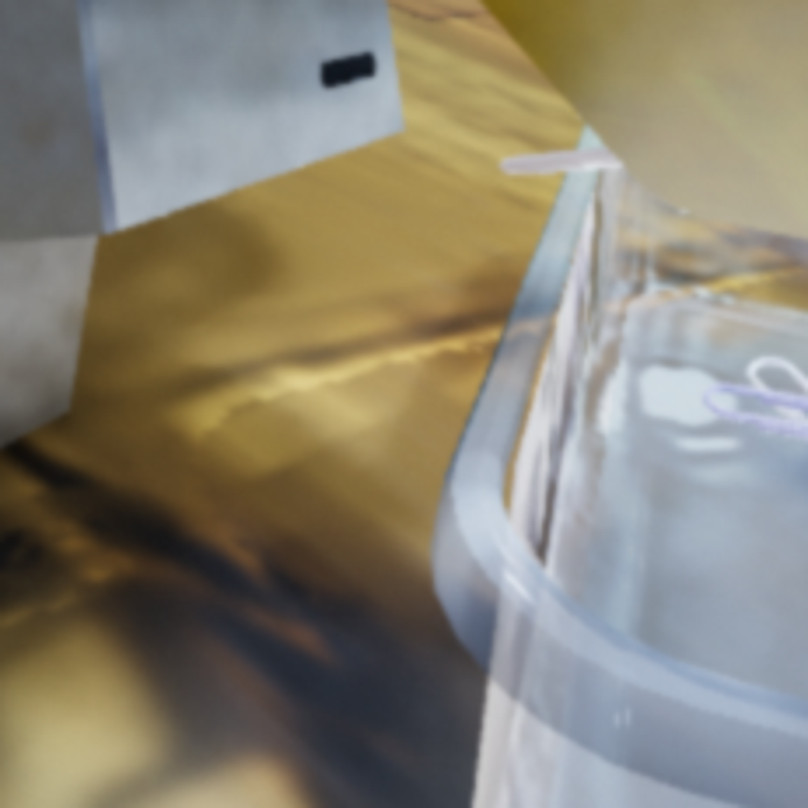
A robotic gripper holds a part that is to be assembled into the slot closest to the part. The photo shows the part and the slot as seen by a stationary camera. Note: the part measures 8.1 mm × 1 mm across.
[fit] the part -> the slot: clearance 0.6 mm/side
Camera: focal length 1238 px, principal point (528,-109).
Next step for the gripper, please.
Swing the part's tail end 5 deg further from the camera, pivoting on its leading end. Roll it 13 deg anticlockwise, as seen from its tail end. Move the part 9 mm toward the top of the picture and 5 mm further from the camera. Then push it straight in.
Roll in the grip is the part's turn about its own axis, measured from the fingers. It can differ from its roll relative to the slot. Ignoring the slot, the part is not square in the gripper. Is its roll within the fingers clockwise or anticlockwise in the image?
Clockwise
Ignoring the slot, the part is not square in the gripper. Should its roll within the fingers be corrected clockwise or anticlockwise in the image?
Anticlockwise
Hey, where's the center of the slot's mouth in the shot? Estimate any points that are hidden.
(349,69)
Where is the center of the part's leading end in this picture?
(506,167)
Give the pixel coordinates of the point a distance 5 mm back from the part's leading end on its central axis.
(562,162)
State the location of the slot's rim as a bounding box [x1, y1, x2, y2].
[320, 52, 376, 88]
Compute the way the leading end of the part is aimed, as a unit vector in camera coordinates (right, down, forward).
[-0.86, 0.19, 0.47]
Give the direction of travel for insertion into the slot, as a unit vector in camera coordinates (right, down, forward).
[-0.90, 0.16, 0.40]
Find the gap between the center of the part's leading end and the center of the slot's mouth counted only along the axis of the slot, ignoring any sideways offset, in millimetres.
17 mm
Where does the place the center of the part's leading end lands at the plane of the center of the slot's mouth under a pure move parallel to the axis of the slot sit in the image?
(326,182)
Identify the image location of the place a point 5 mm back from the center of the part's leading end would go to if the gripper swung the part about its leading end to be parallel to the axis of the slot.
(564,162)
